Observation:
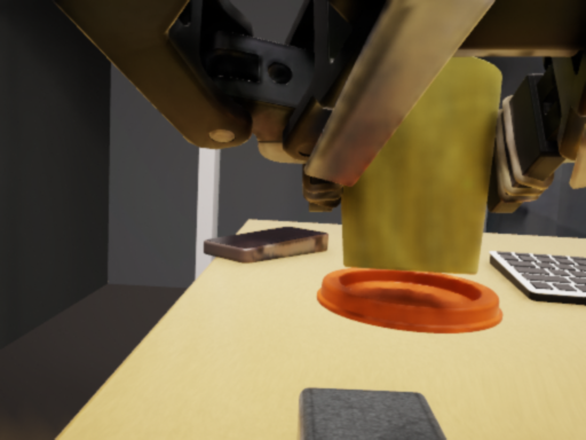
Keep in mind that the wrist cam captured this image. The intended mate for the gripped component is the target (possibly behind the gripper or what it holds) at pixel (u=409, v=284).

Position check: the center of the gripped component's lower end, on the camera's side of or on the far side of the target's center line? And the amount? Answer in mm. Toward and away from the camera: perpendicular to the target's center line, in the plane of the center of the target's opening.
camera's side, 5.8 mm
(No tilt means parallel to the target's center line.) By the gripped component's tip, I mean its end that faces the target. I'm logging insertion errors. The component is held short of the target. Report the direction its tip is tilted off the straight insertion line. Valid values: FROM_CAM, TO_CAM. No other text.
TO_CAM
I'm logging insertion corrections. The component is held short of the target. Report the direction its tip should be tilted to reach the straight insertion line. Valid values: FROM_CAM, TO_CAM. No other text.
FROM_CAM
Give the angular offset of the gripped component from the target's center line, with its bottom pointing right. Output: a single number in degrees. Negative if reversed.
2
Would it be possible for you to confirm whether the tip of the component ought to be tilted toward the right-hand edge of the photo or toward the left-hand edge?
It ought to be tilted toward the left-hand edge.
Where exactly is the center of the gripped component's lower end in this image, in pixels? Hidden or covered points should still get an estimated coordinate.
(408, 271)
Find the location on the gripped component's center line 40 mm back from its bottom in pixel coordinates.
(415, 128)
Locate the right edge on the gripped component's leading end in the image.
(477, 275)
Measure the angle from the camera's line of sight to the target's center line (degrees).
77°
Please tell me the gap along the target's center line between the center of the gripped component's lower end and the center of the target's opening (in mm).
5.2 mm
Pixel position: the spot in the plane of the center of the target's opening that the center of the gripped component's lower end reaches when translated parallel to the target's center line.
(407, 289)
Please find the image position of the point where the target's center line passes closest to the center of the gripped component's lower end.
(410, 267)
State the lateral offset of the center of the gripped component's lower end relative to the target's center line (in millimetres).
5.8 mm
